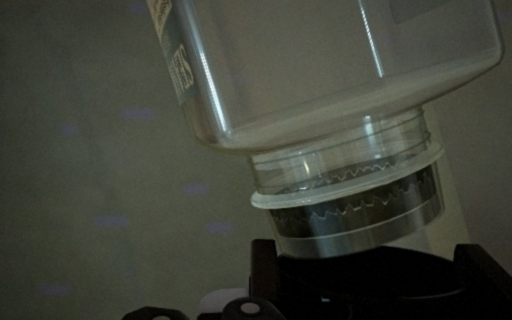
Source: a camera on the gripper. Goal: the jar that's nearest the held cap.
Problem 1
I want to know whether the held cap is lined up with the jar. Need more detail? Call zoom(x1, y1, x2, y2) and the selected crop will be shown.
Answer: zoom(202, 10, 512, 320)
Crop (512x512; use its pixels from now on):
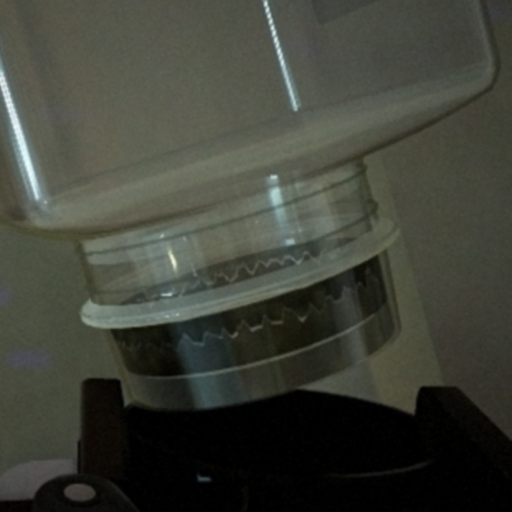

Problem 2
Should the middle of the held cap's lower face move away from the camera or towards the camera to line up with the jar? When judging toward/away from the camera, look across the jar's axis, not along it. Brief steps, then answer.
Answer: Leading end at (279, 423), jar at (260, 356)
Gap along the axis ≈ 10.0 mm
Pushed straight on, it lands at (263, 367)
Its miss has a component of 11.2 px towards the camera
Scale that way ≈ 1.57 px/mm
Offset = 11.2 / 1.57 = 7.1 mm
Answer: Away

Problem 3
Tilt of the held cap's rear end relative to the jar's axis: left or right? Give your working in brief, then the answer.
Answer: Leading end at (279, 423)
10 mm back along its center line: (276, 480)
If it were straight, that would be at (295, 478)
The difference has a component of 18.8 px left
At about 5.96 px/mm, that's 18.8 / 5.96 = 3.2 mm
Its rear end leans asin(3.2 / 10) = 19° that way, so its leading end points right
Answer: Left

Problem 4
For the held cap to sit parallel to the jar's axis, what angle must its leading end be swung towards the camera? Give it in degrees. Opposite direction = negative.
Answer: +3
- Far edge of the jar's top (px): (251, 326)
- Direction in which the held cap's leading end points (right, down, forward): [0.03, -1.00, -0.09]
